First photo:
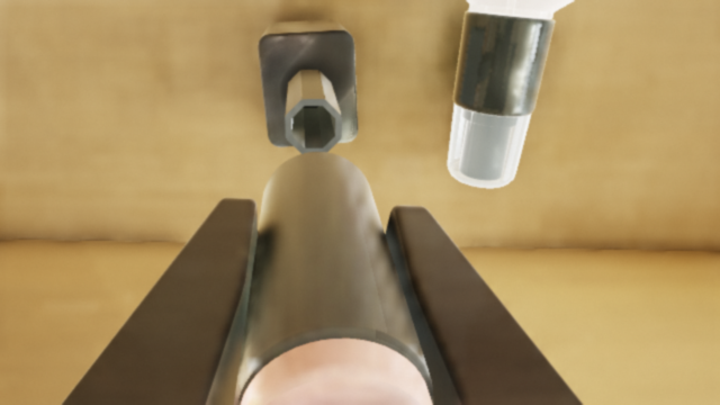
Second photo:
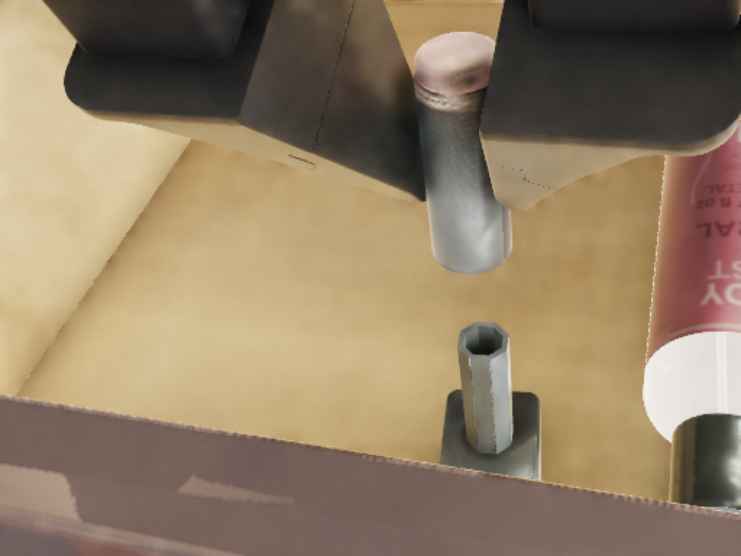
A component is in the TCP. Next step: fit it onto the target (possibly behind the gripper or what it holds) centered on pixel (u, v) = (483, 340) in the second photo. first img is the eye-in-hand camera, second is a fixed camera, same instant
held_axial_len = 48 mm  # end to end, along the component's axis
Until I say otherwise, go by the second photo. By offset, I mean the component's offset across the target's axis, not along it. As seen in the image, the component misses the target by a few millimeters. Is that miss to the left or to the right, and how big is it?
To the left, 0.9 mm
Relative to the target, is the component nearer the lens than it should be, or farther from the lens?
Nearer
